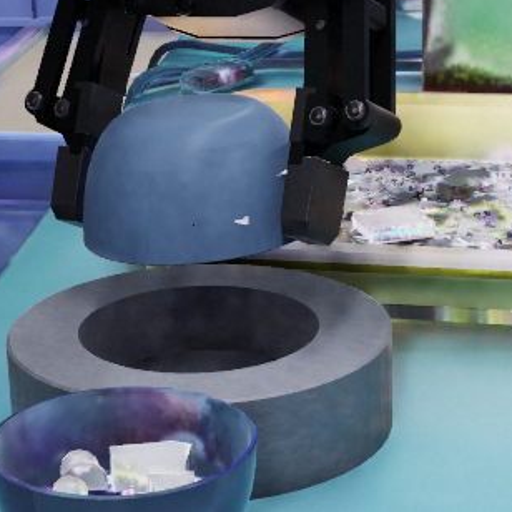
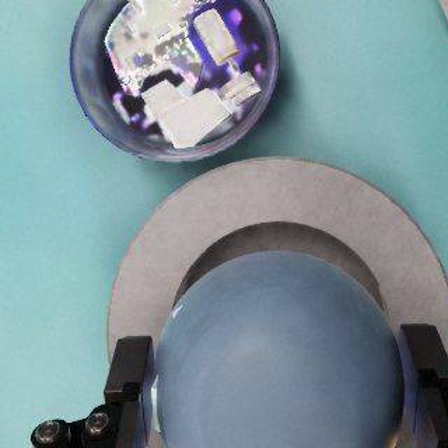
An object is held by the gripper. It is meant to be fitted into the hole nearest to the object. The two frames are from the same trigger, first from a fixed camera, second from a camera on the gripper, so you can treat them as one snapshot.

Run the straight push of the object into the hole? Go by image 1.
Not yet. Swing the object's back end 4° right and 2° to the near side, pivoting on its leading end. Move the object 1.8 mm left and 3.5 mm to the near side. Then push it straight in.
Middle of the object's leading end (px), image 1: [201, 228]
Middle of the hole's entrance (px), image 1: [198, 327]
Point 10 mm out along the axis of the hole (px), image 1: [196, 291]
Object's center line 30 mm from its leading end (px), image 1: [189, 117]
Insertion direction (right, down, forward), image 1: [0.05, 0.93, 0.37]
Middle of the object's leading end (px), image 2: [277, 374]
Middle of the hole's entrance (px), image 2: [279, 333]
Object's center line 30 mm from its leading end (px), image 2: [282, 418]
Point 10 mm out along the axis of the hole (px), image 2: [278, 342]
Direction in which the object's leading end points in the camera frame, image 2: [-0.01, 0.07, 1.00]
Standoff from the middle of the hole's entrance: 26.1 mm
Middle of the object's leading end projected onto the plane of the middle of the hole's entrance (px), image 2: [280, 347]
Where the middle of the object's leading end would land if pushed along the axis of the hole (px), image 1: [205, 322]

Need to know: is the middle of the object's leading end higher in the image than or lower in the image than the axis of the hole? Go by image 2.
Lower

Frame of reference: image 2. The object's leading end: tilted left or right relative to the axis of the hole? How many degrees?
Left, 4°

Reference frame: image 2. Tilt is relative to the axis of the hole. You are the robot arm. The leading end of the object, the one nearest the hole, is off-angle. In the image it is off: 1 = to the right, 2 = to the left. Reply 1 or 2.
2
